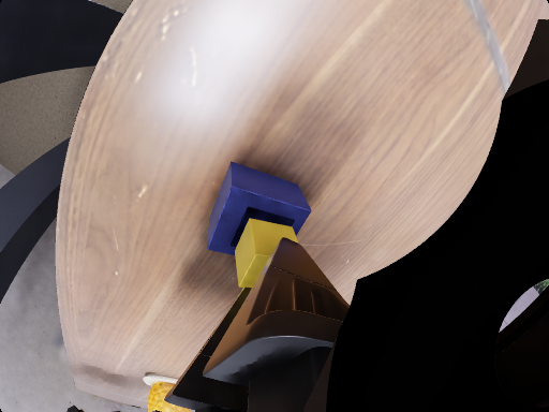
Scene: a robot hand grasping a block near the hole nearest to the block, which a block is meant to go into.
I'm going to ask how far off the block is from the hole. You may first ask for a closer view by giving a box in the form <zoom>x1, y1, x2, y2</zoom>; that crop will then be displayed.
<zoom>190, 190, 300, 300</zoom>
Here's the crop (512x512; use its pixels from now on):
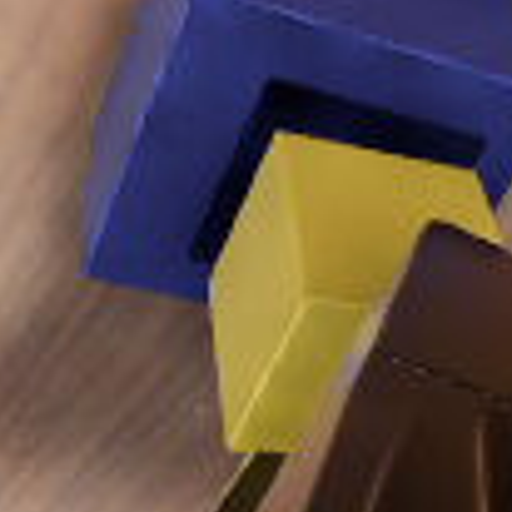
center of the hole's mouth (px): (334, 201)
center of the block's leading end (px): (339, 227)
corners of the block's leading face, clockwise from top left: (275, 127), (477, 169), (392, 310), (206, 282)
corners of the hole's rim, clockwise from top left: (268, 76), (490, 139), (390, 303), (185, 258)
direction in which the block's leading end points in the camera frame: [-0.19, -0.59, 0.78]
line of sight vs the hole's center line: 40.7°
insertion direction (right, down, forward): [-0.18, -0.55, 0.82]
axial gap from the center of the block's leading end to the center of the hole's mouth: 5 mm
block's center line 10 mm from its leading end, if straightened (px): (352, 287)
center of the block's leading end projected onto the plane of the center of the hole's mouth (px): (333, 202)

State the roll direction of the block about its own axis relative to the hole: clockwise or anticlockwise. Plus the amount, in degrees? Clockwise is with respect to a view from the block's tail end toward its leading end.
anticlockwise, 2.2°

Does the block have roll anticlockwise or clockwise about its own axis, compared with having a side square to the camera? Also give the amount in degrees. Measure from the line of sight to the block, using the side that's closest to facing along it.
clockwise, 30.8°

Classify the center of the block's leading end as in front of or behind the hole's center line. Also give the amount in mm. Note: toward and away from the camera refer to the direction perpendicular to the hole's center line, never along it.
0 mm
